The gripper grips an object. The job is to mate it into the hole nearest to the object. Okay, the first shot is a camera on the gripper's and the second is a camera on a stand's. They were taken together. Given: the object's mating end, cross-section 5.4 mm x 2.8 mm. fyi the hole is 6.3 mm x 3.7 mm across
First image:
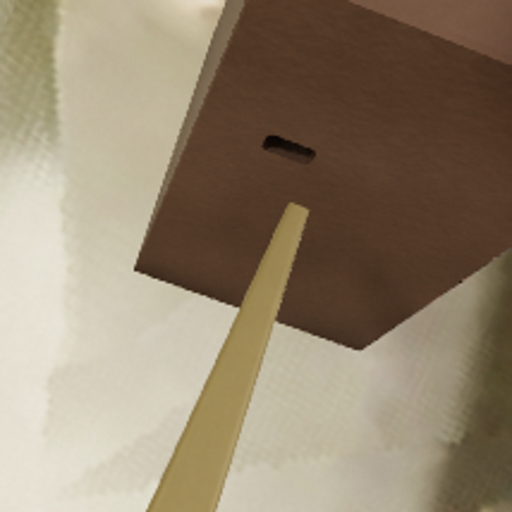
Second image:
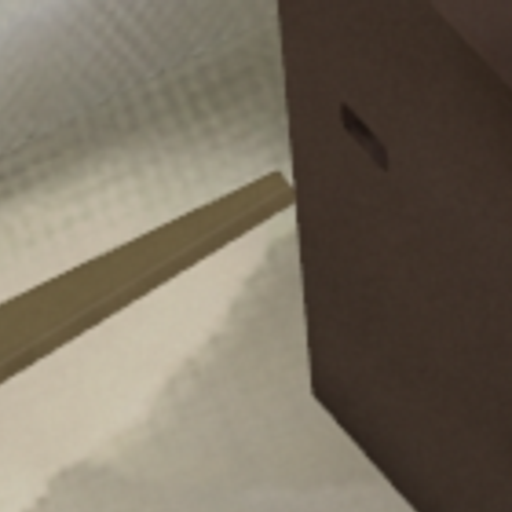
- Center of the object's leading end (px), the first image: (297, 208)
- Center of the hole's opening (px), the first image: (288, 149)
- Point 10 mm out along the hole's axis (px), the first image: (266, 222)
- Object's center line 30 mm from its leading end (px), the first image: (205, 448)
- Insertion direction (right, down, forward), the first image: [0.29, -0.92, 0.25]
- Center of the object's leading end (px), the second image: (287, 185)
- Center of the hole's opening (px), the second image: (364, 137)
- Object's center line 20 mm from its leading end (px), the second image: (68, 305)
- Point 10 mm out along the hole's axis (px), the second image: (264, 201)
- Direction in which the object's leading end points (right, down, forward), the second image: [0.85, -0.50, 0.19]
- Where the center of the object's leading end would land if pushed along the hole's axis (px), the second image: (380, 126)
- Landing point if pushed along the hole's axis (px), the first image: (317, 140)

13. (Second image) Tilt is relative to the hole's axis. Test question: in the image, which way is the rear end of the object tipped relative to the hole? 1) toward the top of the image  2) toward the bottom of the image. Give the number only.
1

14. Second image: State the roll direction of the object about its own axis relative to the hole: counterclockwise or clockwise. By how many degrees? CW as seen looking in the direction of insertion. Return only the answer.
Counterclockwise, 1°

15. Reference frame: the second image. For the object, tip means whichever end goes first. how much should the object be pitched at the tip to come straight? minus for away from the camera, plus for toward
-2°

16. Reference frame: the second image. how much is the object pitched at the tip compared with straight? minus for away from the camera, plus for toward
+2°

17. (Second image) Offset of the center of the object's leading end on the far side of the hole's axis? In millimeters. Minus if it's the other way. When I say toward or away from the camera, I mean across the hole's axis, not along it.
-4.6
